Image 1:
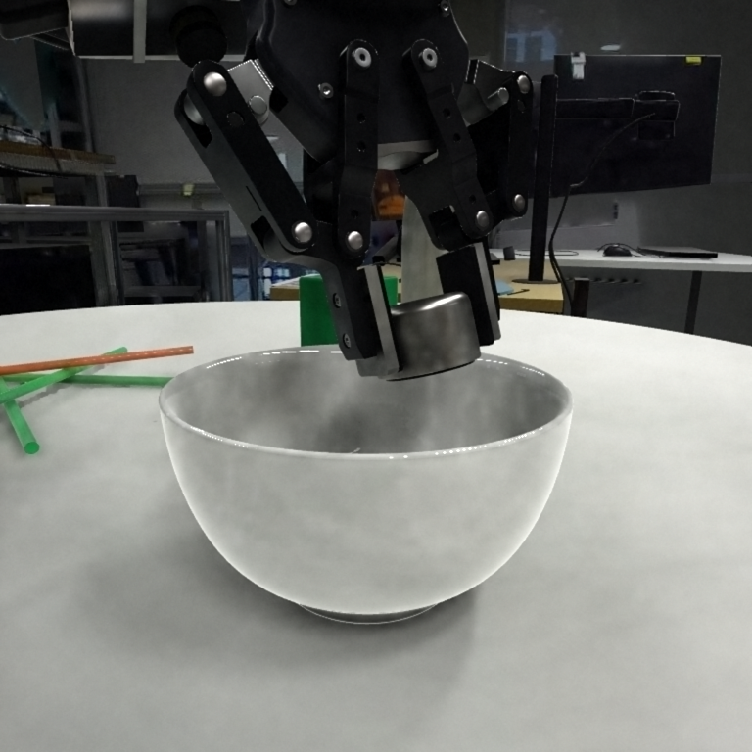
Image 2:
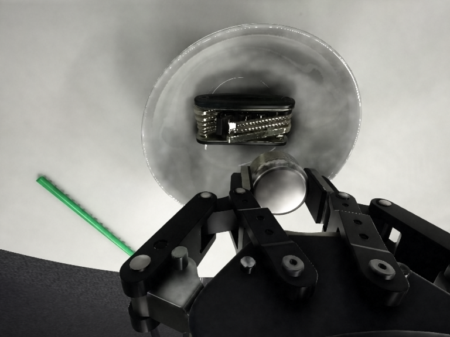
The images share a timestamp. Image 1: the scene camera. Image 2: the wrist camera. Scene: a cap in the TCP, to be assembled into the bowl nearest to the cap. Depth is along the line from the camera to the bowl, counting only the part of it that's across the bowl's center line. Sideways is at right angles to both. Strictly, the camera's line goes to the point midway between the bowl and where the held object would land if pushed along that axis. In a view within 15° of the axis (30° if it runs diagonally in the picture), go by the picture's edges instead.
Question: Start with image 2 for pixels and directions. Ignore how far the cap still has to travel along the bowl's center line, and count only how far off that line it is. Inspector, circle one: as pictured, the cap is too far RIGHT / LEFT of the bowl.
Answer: Right

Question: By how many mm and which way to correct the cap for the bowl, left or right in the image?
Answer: 8 mm left

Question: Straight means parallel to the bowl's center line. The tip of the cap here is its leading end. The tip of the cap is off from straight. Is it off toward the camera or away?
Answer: away

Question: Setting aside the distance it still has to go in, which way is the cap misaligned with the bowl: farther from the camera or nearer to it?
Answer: Farther

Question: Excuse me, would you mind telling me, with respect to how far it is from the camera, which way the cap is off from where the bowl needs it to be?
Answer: Too far from the camera
